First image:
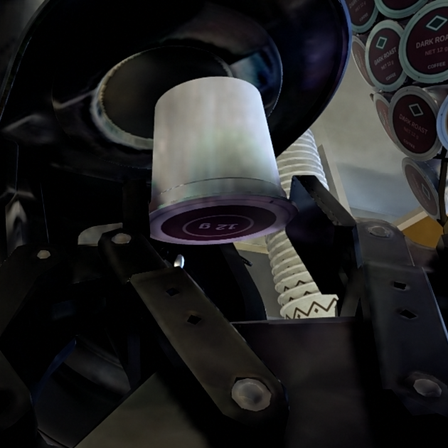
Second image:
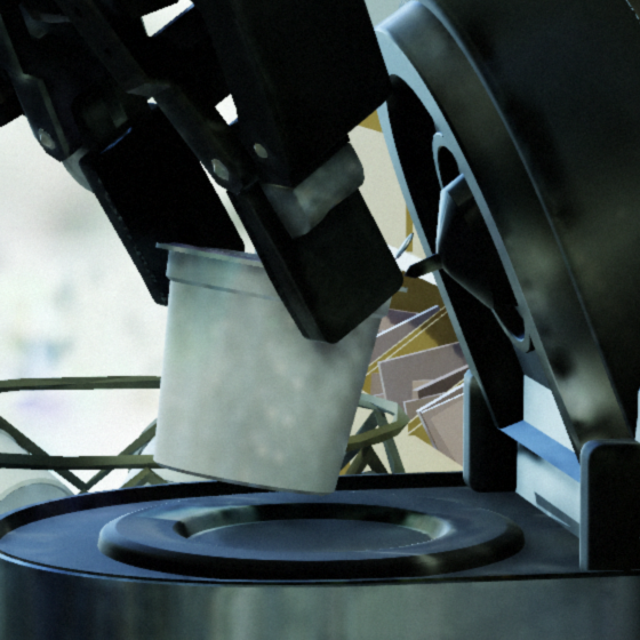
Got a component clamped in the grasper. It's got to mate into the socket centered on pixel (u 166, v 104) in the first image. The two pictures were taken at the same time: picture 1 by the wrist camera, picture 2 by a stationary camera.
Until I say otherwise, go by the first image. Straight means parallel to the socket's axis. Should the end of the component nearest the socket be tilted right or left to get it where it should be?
left
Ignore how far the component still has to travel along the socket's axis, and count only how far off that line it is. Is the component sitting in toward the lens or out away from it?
in
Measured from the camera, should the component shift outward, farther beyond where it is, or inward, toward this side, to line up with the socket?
Outward
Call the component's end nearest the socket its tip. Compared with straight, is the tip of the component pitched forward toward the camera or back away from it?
The tip is pitched forward toward the camera.
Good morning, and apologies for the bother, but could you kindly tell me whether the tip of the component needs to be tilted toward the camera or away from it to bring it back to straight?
Away
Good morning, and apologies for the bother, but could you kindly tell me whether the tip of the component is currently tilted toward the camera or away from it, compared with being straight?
Toward
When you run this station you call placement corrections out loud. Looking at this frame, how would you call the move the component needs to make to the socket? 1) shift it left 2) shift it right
1
